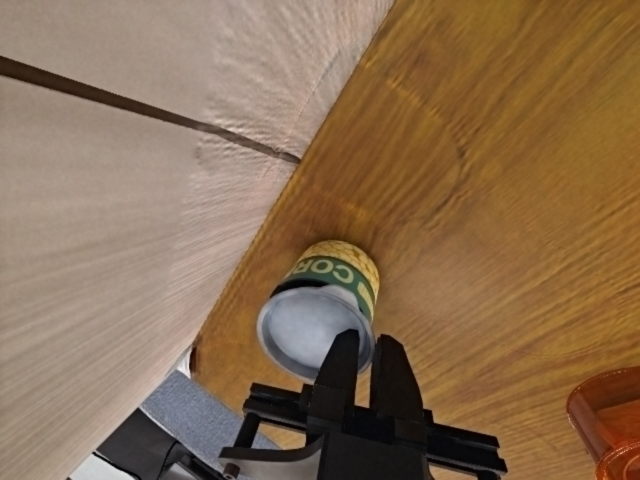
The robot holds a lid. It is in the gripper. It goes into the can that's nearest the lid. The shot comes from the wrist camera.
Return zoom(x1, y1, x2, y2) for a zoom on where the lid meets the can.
zoom(220, 220, 430, 430)
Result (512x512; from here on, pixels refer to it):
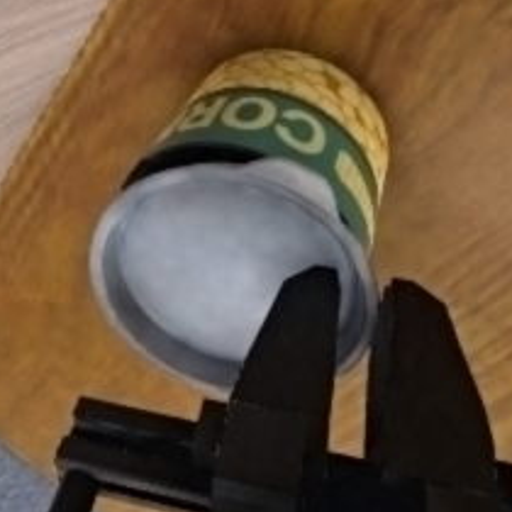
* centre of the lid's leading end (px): (235, 267)
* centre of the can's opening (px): (232, 253)
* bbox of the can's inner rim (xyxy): [120, 146, 357, 348]
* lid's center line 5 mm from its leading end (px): (231, 283)
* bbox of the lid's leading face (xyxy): [117, 161, 363, 359]
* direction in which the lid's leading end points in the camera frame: [0.20, -0.39, 0.90]
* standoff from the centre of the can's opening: 6 mm
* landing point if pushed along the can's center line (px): (243, 249)
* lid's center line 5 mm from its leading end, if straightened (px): (228, 283)
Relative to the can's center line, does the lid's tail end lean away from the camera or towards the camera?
towards
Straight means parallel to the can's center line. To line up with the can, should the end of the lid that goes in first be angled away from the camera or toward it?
toward
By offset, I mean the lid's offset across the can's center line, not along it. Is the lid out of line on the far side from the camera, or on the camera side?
On the camera side, 3 mm.
